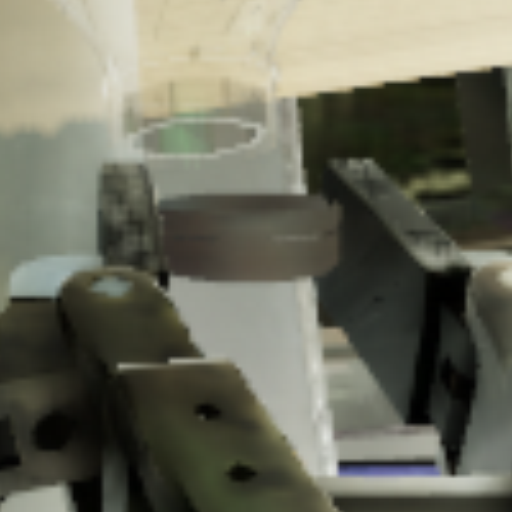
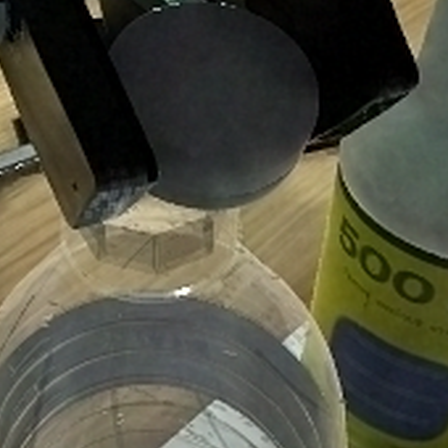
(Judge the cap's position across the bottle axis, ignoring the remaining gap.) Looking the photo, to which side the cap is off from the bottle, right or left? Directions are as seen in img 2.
Right
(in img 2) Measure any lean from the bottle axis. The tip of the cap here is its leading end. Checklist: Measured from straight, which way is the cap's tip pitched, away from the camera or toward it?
The tip is pitched 18° away from the camera.
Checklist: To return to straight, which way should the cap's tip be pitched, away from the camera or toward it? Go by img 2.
The tip should be pitched 18° toward the camera.
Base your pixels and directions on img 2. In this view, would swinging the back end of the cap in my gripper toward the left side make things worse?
No
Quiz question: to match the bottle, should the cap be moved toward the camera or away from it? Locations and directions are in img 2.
Toward it
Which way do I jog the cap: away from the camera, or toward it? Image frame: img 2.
toward
